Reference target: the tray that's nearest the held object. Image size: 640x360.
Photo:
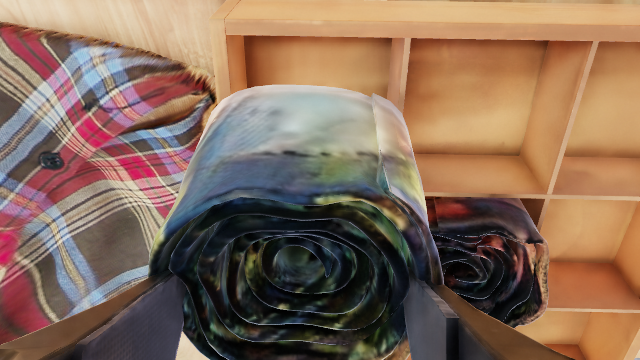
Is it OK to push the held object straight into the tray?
Not yet. Swing the held object's back end 6° to the near side, pivoting on its leading end. Move the held object 1.1 mm right. Then guide it straight in.

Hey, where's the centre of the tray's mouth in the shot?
(314, 119)

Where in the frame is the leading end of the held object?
(307, 176)

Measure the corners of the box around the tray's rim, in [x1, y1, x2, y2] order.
[225, 33, 406, 191]

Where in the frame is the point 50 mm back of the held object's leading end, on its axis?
(300, 273)

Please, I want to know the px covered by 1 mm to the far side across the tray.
1.9

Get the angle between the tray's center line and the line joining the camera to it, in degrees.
24°

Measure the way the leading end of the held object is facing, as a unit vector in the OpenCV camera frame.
[0.03, -0.60, 0.80]

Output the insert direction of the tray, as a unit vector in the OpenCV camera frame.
[0.02, -0.51, 0.86]

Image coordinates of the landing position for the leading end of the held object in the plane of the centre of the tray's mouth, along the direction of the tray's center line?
(312, 119)
